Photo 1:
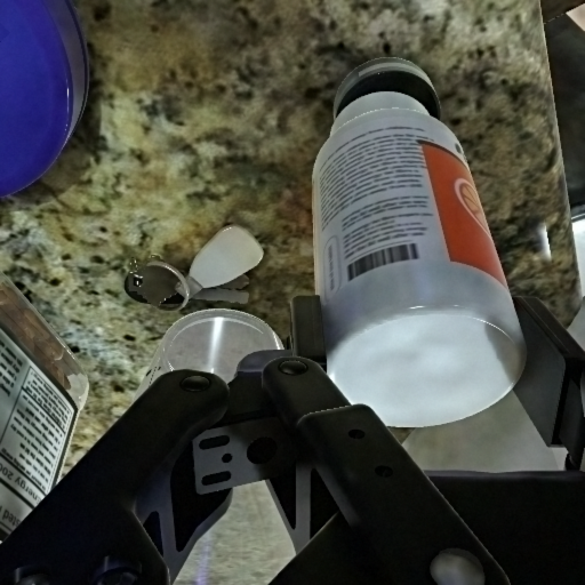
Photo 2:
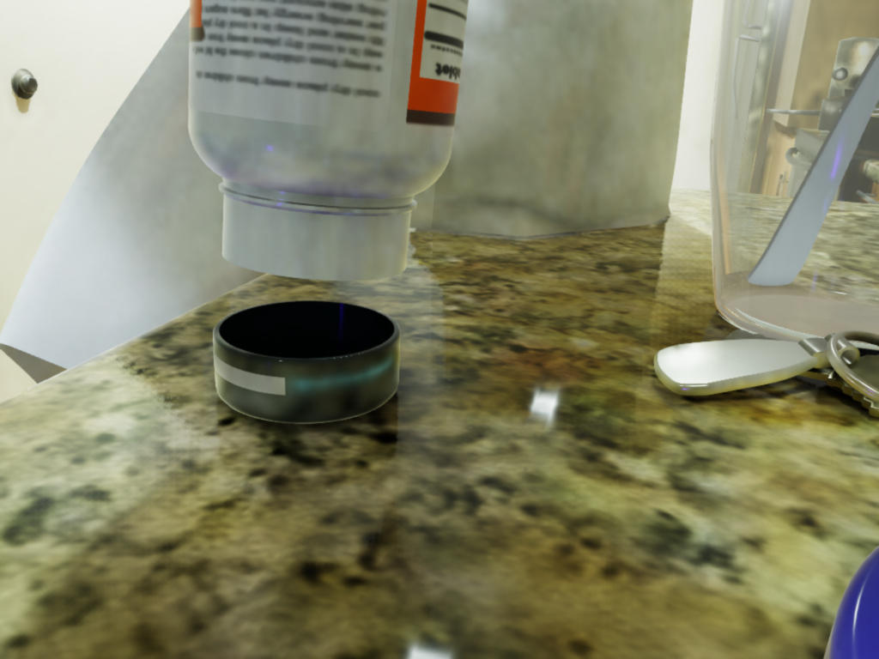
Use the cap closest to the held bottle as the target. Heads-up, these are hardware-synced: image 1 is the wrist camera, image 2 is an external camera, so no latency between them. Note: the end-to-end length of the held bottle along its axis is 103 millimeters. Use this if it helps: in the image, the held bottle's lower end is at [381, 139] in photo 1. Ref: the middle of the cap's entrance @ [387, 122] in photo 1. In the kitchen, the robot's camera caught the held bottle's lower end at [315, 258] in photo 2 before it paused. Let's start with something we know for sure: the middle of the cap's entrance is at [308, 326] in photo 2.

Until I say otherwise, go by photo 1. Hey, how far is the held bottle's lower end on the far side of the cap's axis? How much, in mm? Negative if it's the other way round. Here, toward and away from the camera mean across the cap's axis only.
-3.2
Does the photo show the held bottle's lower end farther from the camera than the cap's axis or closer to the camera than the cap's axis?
Closer
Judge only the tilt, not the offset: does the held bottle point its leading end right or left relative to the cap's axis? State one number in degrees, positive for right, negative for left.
2.2
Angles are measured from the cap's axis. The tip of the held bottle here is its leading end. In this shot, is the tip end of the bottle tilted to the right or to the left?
It's tilted to the right.
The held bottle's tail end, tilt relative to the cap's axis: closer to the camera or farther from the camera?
Farther
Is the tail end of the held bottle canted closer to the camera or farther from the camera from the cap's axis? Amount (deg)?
Farther, 4.0°
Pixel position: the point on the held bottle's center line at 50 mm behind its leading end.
[397, 231]
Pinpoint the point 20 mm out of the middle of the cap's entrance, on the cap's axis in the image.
[395, 148]
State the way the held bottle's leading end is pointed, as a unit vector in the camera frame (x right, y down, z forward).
[0.00, -0.72, 0.69]
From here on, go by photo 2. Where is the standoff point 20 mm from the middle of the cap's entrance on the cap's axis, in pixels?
[307, 235]
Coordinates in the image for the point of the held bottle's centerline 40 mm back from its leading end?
[328, 51]
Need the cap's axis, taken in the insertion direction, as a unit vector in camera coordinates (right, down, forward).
[-0.05, 0.94, 0.33]
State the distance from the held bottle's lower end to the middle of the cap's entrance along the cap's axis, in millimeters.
16.3 mm
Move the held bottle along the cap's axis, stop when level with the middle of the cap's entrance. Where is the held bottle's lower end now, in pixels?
[316, 334]
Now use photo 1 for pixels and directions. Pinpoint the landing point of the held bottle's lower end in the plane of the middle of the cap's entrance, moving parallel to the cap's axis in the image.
[376, 117]
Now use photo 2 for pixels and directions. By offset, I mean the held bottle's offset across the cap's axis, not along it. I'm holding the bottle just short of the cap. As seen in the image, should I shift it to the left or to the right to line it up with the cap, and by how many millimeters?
To the left, 1.7 mm
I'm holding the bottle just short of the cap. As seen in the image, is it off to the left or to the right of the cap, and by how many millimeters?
To the right, 1.7 mm
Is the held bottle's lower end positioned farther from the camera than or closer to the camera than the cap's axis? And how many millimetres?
Closer, 4.7 mm
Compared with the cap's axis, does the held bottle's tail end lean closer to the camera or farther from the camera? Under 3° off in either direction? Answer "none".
none
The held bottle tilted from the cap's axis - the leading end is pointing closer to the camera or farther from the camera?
Closer
